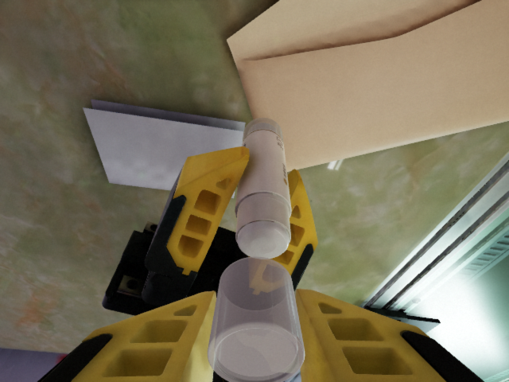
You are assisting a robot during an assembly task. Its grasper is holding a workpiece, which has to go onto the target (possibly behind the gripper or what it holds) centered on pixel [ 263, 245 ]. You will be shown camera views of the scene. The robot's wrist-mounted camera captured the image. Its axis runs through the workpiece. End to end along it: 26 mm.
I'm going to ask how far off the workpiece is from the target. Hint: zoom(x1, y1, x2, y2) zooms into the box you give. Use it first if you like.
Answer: zoom(100, 142, 340, 382)
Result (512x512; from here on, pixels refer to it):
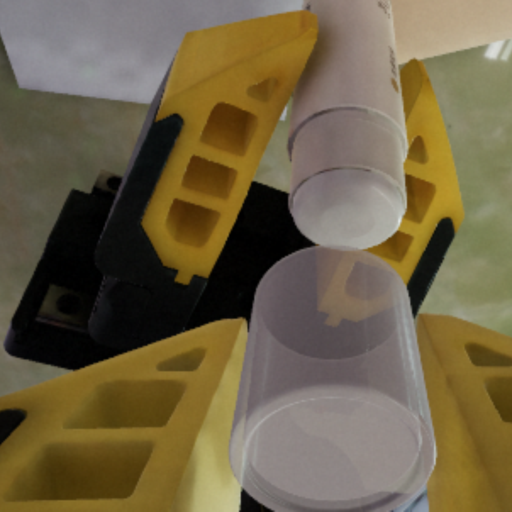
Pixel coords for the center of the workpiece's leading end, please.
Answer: (331,306)
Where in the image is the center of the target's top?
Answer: (348,221)
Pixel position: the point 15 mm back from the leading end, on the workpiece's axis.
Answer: (332,383)
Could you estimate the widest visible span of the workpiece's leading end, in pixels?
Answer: 155
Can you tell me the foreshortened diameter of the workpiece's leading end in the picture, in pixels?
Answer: 118
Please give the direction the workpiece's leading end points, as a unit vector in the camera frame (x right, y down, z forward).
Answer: [0.00, -0.42, 0.91]
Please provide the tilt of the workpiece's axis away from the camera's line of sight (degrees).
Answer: 43
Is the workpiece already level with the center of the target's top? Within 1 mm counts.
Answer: no
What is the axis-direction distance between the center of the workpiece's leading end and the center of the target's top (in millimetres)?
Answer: 16.9
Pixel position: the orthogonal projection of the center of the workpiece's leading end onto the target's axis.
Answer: (351,304)
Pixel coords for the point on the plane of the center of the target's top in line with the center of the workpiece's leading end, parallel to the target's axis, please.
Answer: (331,224)
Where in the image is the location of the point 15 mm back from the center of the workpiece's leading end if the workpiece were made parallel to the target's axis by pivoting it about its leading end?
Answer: (331,400)
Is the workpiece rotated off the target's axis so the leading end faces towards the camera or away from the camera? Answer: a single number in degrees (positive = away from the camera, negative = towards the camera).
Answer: +15
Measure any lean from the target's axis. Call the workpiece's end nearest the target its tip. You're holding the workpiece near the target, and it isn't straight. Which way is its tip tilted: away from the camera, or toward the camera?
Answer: away
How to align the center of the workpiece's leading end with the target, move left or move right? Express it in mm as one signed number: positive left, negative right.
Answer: -3.2
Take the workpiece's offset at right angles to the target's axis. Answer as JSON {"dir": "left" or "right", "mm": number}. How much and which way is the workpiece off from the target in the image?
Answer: {"dir": "left", "mm": 3.2}
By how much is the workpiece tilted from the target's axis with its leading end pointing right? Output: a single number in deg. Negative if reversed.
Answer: 0
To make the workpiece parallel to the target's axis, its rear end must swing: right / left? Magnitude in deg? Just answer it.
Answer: 0 degrees
